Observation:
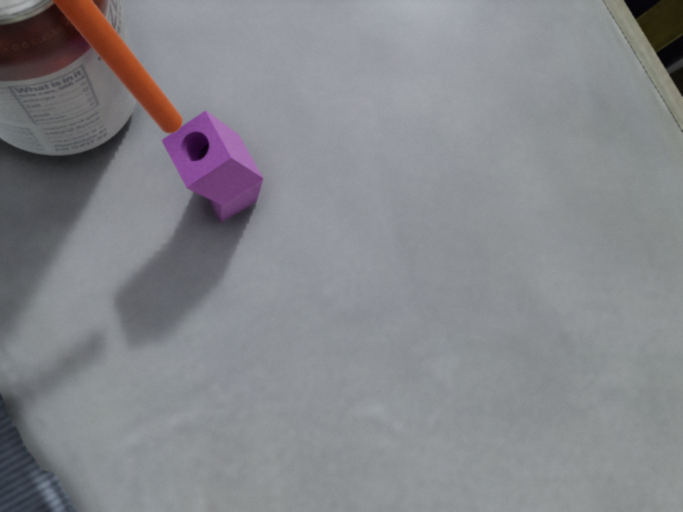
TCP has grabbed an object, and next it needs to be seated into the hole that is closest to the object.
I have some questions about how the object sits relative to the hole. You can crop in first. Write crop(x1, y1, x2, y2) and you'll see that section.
crop(130, 70, 240, 180)
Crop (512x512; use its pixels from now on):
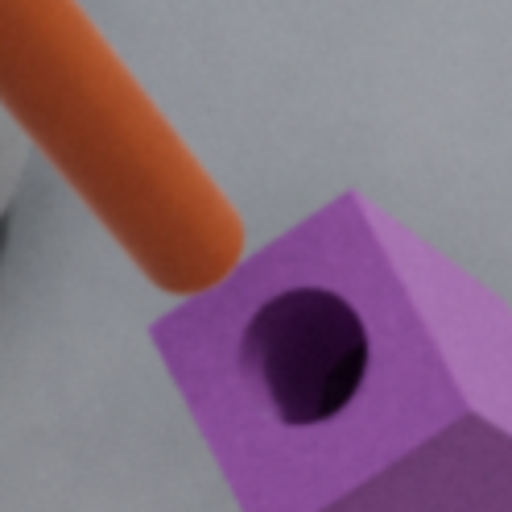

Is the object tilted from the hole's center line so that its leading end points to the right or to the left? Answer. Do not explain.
Left

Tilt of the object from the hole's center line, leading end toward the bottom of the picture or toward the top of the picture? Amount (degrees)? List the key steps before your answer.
Leading end at (194, 247)
20 mm back along its center line: (71, 94)
If it were straight, that would be at (57, 160)
The difference has a component of 67.6 px toward the top of the picture
At about 14.74 px/mm, that's 67.6 / 14.74 = 4.6 mm
Its tail end leans asin(4.6 / 20) = 13° that way, so its leading end points toward the bottom of the picture
=> Down, 13°

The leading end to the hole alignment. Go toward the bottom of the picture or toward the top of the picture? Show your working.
Leading end at (194, 247), hole at (302, 356)
Gap along the axis ≈ 18.1 mm
Pushed straight in, it lands at (302, 316)
Its miss has a component of 40.3 px toward the top of the picture
Scale that way ≈ 12.96 px/mm
Offset = 40.3 / 12.96 = 3.1 mm
=> Down

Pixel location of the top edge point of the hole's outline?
(303, 287)
